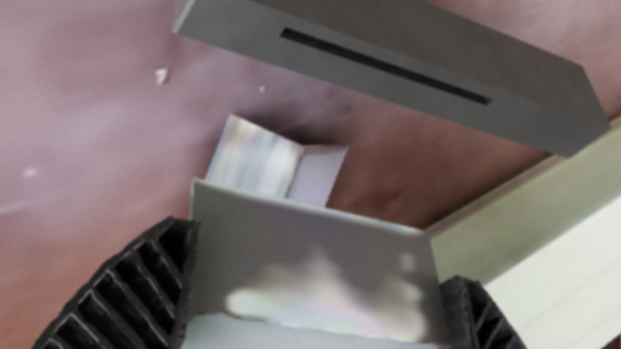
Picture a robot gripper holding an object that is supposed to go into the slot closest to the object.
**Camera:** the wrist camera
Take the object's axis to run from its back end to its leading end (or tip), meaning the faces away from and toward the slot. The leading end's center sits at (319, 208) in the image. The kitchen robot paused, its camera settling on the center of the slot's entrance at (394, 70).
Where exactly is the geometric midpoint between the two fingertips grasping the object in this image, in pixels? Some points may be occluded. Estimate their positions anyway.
(308, 258)
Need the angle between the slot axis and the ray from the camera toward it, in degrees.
49°
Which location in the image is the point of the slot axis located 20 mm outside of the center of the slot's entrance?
(410, 142)
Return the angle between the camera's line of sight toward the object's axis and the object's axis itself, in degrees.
60°
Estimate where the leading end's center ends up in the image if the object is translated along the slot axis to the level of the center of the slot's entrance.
(310, 110)
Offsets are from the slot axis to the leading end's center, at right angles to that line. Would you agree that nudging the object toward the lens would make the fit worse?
No
